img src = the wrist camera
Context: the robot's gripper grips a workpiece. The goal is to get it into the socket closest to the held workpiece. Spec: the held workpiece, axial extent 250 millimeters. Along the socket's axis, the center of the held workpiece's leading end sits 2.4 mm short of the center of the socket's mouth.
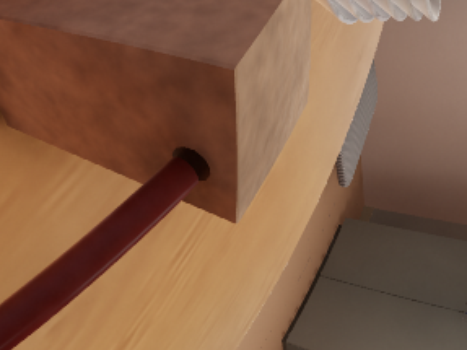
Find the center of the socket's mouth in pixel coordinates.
[190, 164]
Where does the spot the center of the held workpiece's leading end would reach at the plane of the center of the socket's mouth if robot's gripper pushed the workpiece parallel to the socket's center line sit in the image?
[191, 162]
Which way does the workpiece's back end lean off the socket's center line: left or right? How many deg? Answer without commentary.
Left, 8 degrees
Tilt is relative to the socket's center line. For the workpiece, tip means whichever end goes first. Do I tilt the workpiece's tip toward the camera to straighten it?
No.
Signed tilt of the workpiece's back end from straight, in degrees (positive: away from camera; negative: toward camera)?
+5°
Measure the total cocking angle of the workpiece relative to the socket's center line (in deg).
9 degrees
